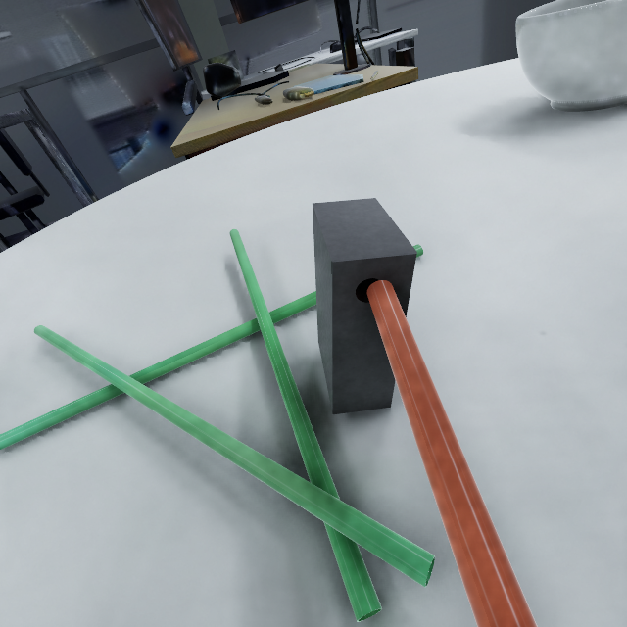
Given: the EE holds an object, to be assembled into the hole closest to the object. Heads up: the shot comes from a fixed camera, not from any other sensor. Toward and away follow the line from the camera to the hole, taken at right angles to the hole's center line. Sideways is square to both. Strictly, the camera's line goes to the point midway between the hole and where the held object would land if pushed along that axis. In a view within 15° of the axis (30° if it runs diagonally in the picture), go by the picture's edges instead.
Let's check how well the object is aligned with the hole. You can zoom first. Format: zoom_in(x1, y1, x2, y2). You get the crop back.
zoom_in(310, 230, 440, 360)
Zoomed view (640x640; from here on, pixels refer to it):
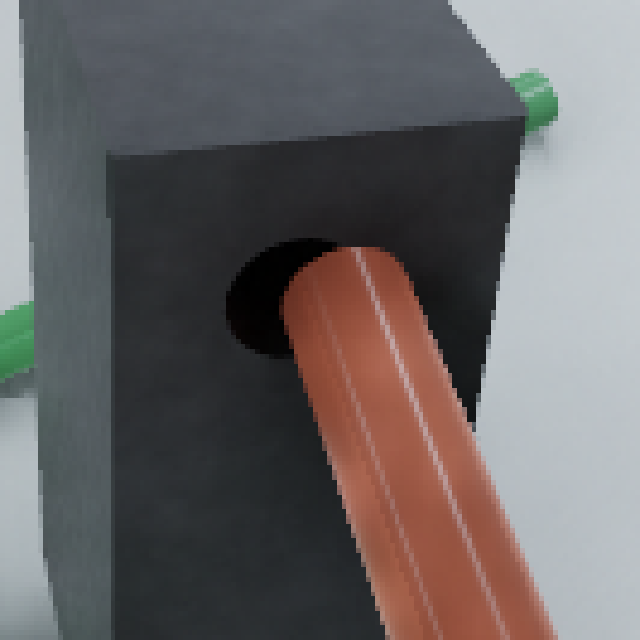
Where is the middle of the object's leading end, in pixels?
(344, 298)
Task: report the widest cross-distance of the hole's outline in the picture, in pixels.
146
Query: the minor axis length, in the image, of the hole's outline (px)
112
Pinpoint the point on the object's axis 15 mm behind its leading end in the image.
(415, 485)
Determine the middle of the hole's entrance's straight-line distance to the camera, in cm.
9.9 cm
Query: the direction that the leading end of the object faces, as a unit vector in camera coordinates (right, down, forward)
[-0.11, -0.69, 0.71]
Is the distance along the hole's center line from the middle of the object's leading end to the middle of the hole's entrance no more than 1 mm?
Yes
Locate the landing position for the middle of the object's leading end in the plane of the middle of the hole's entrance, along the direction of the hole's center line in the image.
(340, 290)
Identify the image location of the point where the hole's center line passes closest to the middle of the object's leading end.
(298, 306)
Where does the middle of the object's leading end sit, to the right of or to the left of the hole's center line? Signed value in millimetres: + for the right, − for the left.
3
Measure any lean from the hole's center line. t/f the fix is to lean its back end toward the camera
true
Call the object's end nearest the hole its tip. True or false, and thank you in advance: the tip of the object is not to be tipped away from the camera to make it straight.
False
